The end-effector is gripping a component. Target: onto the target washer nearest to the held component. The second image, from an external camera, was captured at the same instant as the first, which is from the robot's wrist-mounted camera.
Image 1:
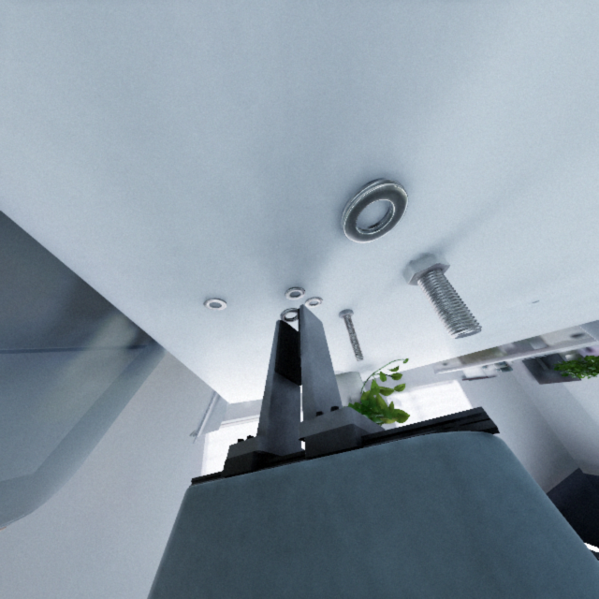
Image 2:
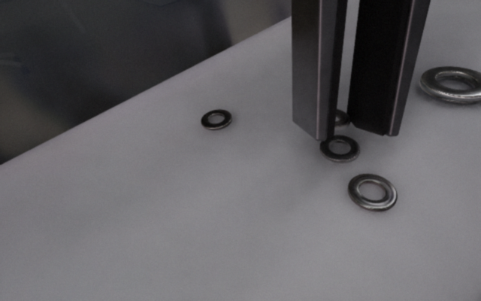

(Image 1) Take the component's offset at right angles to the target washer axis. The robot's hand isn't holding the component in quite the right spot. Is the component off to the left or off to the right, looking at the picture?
It's off to the left.
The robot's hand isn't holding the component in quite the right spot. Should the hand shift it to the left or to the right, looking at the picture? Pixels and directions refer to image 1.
It should shift it to the right.
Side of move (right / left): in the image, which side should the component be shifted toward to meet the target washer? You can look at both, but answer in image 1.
Right
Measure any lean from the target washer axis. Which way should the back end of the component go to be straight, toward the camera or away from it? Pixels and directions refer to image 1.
Away from the camera, by 10°.
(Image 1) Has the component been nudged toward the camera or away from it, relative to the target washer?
Away from it
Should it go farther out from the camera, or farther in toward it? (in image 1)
Farther in toward the camera, 4 mm.
